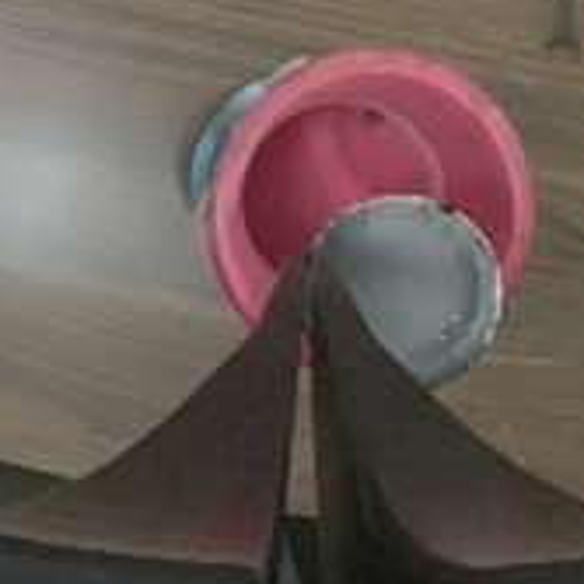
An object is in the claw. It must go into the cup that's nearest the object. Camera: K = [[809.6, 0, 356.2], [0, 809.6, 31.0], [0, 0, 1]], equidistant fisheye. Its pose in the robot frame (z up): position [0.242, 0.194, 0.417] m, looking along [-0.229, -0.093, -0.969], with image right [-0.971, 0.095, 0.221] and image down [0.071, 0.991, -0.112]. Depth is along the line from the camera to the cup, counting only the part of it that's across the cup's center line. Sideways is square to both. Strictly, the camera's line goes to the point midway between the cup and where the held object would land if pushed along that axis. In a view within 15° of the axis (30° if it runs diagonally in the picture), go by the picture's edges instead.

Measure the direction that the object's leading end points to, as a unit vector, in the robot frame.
[-0.13, 0.06, -0.99]
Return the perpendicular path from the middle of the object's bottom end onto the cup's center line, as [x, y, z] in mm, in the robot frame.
[-0.8, -12.9, 0.0]
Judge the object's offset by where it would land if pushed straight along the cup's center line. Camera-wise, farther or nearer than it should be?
Farther
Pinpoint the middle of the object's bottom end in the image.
(391, 285)
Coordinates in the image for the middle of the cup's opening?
(381, 218)
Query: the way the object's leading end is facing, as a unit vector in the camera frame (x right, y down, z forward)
[-0.09, 0.16, 0.98]
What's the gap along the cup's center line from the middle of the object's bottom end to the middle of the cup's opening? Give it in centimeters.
Can't tell exactly from this far: roughly 0 to 1 cm. A closer look would help.
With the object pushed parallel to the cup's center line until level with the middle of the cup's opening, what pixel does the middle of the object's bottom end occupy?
(383, 279)
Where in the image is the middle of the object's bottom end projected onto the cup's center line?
(389, 222)
